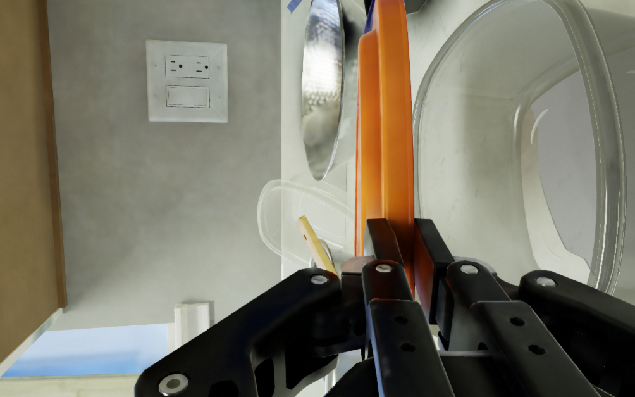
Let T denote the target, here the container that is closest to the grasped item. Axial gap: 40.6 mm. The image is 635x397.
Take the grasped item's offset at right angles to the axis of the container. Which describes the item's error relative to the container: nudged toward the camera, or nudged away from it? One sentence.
It's nudged away from the camera.

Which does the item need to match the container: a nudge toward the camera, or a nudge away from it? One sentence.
It needs a nudge toward the camera.

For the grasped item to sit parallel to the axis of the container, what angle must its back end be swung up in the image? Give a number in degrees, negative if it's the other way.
-0.5

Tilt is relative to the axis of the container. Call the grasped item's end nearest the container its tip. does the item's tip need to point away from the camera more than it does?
yes

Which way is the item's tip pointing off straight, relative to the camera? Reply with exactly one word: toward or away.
toward

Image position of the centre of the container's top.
(474, 174)

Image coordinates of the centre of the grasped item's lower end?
(392, 175)

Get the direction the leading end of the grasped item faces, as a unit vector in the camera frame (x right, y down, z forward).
[1.00, 0.01, -0.08]

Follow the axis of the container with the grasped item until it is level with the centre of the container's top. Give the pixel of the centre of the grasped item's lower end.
(459, 175)

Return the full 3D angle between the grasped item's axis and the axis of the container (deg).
15.8
